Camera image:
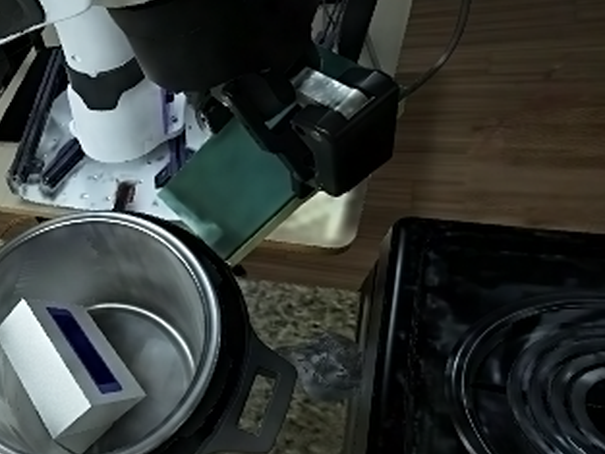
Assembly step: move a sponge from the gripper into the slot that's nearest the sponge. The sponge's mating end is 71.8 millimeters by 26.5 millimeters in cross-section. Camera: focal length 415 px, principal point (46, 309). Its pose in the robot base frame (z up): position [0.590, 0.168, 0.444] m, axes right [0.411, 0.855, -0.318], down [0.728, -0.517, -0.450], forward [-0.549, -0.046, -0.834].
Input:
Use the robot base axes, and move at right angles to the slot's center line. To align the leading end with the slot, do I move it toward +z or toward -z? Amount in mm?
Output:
Can't tell exactly from this view: somewhere between 10.0 mm -z and 3.0 mm +z. A closer look or another angle would help.
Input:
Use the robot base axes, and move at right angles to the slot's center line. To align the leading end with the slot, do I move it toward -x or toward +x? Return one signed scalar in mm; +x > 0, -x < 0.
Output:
+4.8
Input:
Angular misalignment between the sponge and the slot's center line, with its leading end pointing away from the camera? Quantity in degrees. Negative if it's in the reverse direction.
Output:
-4
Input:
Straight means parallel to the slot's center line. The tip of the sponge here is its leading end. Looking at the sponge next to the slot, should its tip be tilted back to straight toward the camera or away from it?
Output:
Its tip should be tilted back away from the camera.
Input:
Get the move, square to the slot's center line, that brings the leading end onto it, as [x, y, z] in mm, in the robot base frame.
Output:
[4.8, 0.5, -0.9]
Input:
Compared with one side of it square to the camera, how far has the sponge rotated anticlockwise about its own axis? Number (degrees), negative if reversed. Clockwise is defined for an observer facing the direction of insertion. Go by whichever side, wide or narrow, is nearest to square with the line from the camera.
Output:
-25
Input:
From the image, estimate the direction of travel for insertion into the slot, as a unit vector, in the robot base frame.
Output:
[0.00, -0.88, -0.48]
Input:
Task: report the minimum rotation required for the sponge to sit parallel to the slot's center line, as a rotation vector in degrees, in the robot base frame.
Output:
[4, 1, -1]
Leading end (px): (193, 230)
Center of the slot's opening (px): (83, 347)
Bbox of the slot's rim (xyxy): [51, 314, 116, 384]
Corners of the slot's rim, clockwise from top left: (51, 314), (71, 316), (116, 382), (98, 384)
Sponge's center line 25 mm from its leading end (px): (221, 203)
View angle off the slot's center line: 64°
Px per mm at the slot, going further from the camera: 0.5
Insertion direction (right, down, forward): [-0.60, 0.67, 0.44]
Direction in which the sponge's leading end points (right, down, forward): [-0.63, 0.68, 0.37]
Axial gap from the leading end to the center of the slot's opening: 126.6 mm
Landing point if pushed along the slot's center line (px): (80, 343)
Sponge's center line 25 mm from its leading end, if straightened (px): (220, 203)
